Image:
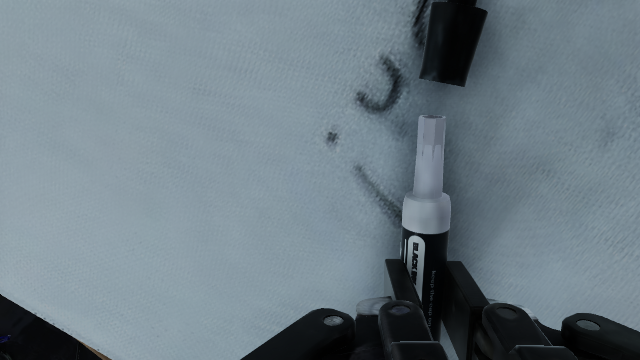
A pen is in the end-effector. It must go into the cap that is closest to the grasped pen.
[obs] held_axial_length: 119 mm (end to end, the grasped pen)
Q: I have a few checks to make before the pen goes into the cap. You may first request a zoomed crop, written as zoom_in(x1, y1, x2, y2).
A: zoom_in(340, 50, 520, 230)
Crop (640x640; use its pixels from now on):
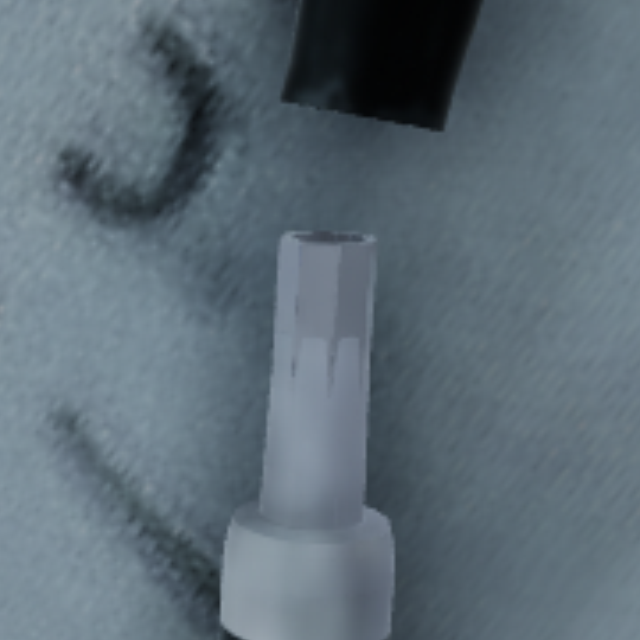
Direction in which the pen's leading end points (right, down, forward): [-0.01, -0.96, -0.28]
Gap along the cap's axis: 11.3 mm
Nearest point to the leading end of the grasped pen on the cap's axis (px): (331,235)
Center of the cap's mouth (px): (360,116)
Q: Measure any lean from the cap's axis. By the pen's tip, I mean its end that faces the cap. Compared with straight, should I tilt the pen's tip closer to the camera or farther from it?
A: Farther from the camera.
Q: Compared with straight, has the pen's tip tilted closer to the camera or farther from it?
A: Closer to the camera.
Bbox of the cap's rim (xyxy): [306, 106, 415, 127]
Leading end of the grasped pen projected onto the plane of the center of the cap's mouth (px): (359,116)
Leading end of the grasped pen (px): (329,237)
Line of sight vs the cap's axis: 89.9 deg
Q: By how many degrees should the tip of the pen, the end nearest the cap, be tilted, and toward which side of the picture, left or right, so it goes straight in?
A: 10.0° to the right
